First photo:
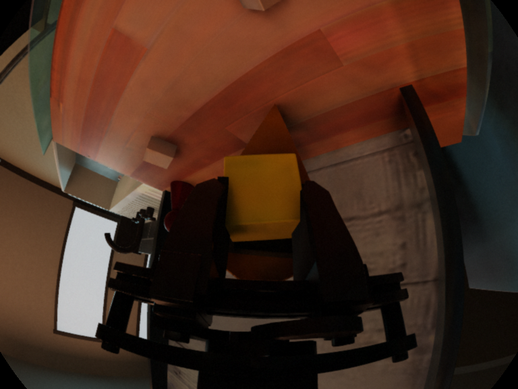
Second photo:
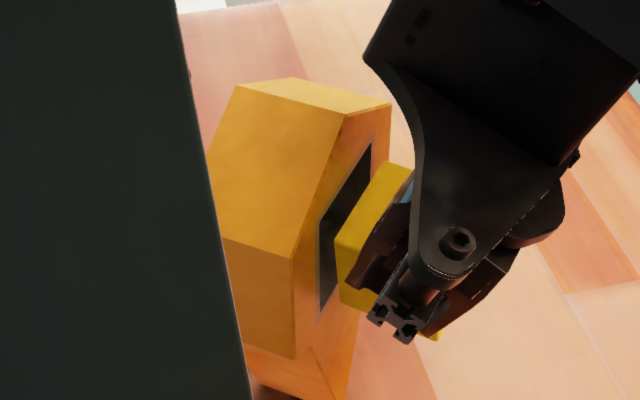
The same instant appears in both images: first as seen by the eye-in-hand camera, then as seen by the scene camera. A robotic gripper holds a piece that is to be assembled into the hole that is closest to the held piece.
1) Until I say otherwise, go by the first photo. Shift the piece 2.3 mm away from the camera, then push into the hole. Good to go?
Not yet. That move goes the wrong way. Swing the piece's rear end 4° left, pivoting on its leading end. Roll it 10° clockwise, as seen from its rear end. Move the piece 2.3 mm towards the camera. Then slide it straight in.
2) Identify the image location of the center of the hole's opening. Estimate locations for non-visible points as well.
[264, 218]
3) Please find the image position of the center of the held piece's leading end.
[260, 211]
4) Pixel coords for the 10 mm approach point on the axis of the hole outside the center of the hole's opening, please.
[264, 211]
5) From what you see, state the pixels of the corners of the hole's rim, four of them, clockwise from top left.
[236, 186], [298, 190], [296, 253], [227, 247]
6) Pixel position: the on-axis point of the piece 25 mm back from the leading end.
[262, 190]
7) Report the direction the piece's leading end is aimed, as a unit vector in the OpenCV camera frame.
[-0.02, 0.41, 0.91]
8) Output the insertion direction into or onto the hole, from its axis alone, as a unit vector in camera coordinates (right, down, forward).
[0.05, 0.40, 0.91]
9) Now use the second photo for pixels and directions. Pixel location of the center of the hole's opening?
[345, 227]
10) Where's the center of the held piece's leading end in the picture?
[360, 231]
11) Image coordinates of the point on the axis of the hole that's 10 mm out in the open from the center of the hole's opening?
[380, 238]
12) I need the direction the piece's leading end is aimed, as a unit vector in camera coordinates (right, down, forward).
[-0.88, -0.33, 0.34]
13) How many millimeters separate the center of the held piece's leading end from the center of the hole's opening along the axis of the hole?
3.6 mm
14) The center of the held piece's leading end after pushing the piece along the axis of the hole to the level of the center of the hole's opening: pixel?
[348, 227]
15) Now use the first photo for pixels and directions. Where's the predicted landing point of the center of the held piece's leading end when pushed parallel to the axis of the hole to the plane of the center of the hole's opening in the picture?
[261, 214]
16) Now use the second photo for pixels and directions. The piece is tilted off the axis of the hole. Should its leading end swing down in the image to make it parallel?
yes
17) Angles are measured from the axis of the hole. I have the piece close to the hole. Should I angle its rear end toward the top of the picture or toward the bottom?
Top
